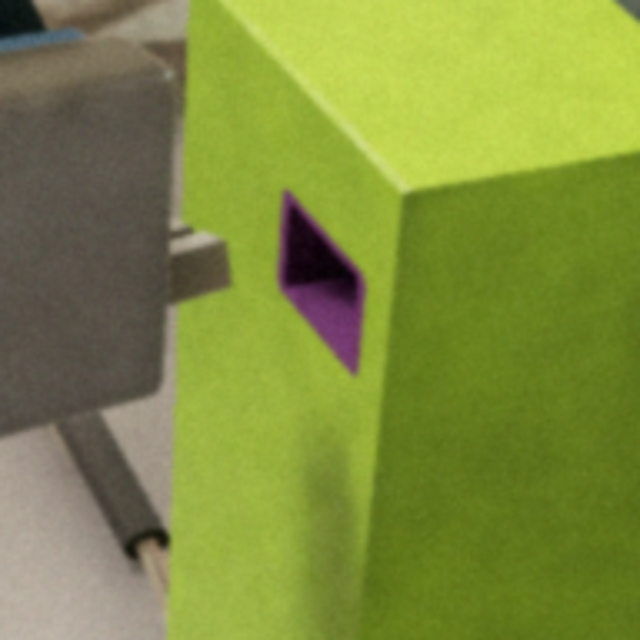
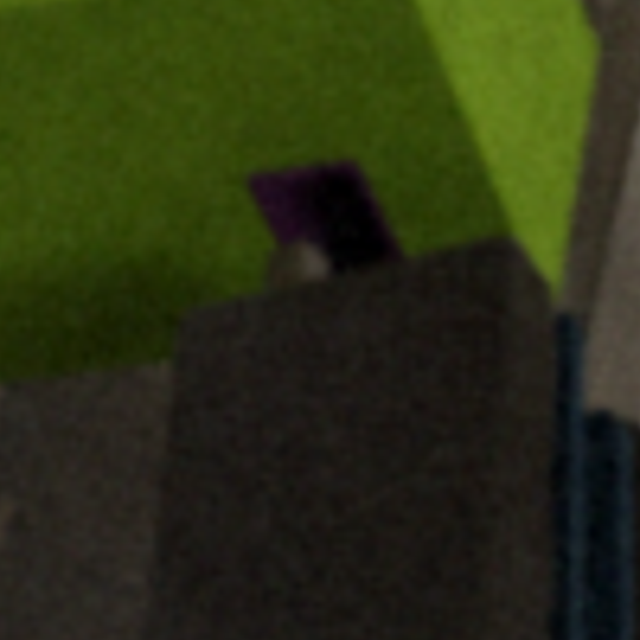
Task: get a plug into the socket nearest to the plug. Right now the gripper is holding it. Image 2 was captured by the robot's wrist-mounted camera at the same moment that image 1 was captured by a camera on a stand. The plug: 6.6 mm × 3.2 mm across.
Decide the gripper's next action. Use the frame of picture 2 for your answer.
Tilt the plug's tail end 4° to the left and 7° nearer to the camera, pivoting on its leading end. Turn it 16° clockwise, as seen from its tail end. Shift the plug 3.5 mm further from the camera. Then push it straight in.
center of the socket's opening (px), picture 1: (320, 282)
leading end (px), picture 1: (202, 252)
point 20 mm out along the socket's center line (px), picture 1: (15, 340)
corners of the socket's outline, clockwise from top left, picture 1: (289, 200), (358, 278), (351, 364), (283, 285)
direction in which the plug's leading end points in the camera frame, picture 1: [0.77, -0.35, 0.53]
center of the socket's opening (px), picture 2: (333, 235)
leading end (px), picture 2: (319, 274)
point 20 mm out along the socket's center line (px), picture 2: (270, 486)
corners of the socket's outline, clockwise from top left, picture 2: (257, 185), (353, 171), (406, 283), (314, 296)
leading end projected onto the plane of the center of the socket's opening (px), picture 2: (339, 195)
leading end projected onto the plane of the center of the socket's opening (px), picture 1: (299, 234)
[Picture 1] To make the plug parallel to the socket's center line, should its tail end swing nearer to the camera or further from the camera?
further
